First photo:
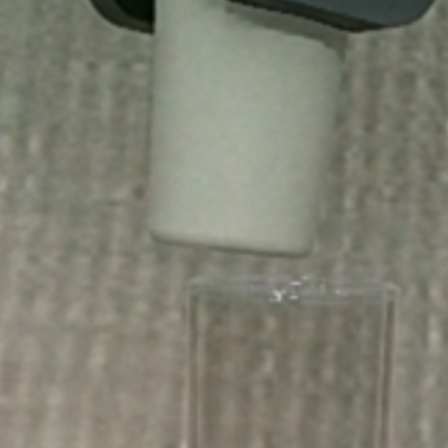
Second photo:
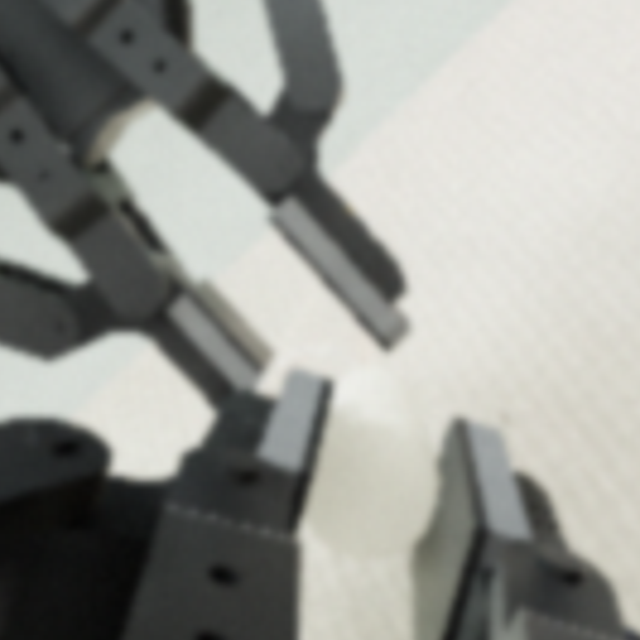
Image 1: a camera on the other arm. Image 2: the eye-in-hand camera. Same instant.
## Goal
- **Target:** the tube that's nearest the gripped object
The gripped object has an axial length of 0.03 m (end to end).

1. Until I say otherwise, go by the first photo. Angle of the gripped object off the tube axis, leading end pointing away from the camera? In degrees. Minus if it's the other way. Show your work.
If it were straight, the gripped object would be seen about 87° from end-on
It's seen about 91° from end-on
Its rear end leans 91 - 87 = 4° farther from the camera, so its leading end points closer to the camera
=> -4
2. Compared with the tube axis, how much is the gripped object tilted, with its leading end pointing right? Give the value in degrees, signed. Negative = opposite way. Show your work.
Leading end at (229, 251)
20 mm back along its center line: (250, 34)
If it were straight, that would be at (233, 31)
The difference has a component of 17.1 px right
At about 10.57 px/mm, that's 17.1 / 10.57 = 1.6 mm
Its rear end leans asin(1.6 / 20) = 5° that way, so its leading end points left
=> -5
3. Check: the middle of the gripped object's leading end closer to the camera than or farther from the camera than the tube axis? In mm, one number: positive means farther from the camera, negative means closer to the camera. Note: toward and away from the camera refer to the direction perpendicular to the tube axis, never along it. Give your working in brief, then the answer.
Leading end at (229, 251), tube at (293, 282)
Gap along the axis ≈ 2.3 mm
Pushed straight in, it lands at (229, 275)
Its miss has a component of 4.7 px farther from the camera
Scale that way ≈ 0.67 px/mm
Offset = 4.7 / 0.67 = 7.0 mm
=> 7.0
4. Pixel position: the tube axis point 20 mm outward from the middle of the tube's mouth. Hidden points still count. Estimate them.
(300, 54)
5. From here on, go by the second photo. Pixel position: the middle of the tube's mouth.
(315, 409)
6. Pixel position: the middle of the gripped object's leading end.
(372, 416)
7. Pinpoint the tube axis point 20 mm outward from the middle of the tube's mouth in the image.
(307, 438)
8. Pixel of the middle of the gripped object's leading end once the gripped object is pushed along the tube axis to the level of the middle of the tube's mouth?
(372, 413)
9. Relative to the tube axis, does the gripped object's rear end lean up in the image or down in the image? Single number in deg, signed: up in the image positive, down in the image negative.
-6
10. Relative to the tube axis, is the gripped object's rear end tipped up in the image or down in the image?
Down
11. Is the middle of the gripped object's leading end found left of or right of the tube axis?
Right
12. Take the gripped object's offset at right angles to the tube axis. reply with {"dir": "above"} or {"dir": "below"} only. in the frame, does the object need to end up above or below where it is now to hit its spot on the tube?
{"dir": "above"}
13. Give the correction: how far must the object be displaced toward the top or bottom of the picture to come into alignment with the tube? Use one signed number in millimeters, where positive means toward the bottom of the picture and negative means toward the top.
-0.6 mm
